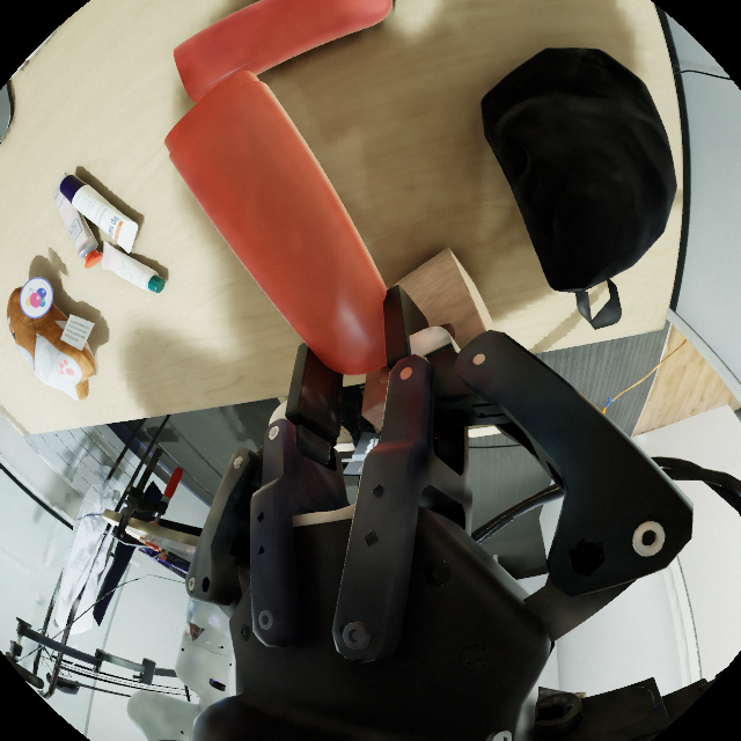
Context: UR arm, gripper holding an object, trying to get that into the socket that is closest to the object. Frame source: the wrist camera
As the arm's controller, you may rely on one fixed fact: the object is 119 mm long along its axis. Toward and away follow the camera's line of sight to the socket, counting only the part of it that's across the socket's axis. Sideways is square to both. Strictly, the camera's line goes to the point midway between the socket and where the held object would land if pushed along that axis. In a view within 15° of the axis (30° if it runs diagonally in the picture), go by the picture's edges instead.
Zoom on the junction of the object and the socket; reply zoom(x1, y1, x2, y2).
zoom(150, 70, 560, 480)
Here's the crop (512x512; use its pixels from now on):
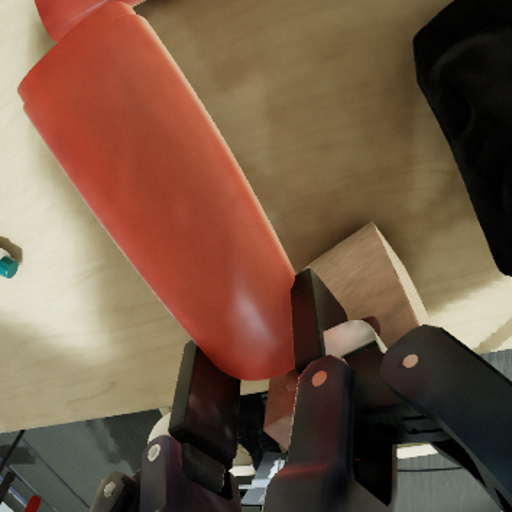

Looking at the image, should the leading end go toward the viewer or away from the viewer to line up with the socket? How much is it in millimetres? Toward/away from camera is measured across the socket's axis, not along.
Toward, 11 mm

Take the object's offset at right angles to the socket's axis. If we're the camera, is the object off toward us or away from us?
away from us

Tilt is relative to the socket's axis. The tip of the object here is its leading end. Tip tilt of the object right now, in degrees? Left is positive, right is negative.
+12°
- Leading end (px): (282, 368)
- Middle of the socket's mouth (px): (330, 353)
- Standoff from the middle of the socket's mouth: 2 mm
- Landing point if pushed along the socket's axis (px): (287, 373)
